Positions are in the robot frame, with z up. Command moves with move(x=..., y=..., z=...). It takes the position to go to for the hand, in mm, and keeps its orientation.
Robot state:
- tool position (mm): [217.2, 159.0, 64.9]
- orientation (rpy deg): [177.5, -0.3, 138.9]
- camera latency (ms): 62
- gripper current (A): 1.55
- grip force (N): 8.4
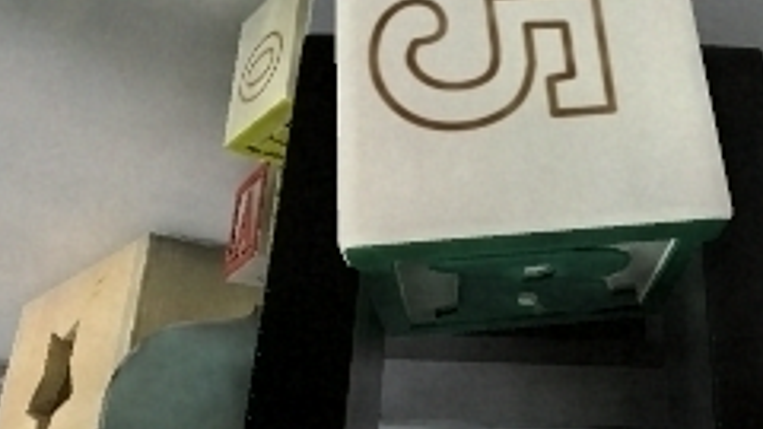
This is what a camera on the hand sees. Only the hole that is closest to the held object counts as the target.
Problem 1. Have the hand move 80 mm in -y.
move(x=217.2, y=79.0, z=64.9)

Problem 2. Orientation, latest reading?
[177.5, -0.3, 138.9]
